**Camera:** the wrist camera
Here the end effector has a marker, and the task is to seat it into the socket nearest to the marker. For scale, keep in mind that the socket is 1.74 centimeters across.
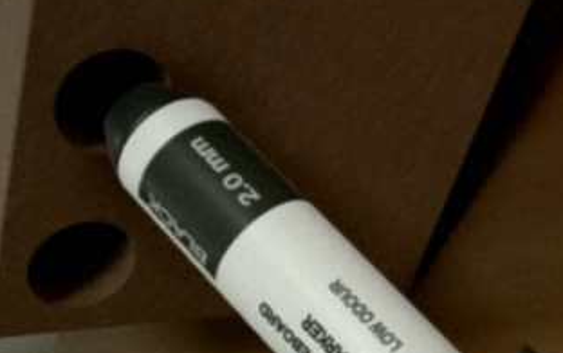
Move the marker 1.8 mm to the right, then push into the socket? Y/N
No. That move goes the wrong way. Swing the marker's rear end 8° to the left and 16° toward the viewer, pivoting on its leading end. Move the marker 1.8 mm to the left. Then guide it straight in.
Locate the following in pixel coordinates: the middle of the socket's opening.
x=114, y=104
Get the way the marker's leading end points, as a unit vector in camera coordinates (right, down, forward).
[-0.67, -0.67, 0.32]
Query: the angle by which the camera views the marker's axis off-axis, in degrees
54°
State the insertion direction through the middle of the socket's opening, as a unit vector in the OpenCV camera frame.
[-0.50, -0.63, 0.59]
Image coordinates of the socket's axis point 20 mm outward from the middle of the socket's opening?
x=166, y=182
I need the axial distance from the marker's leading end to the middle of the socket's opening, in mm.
3.9 mm
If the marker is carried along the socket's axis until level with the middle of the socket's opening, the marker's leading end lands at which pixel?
x=125, y=97
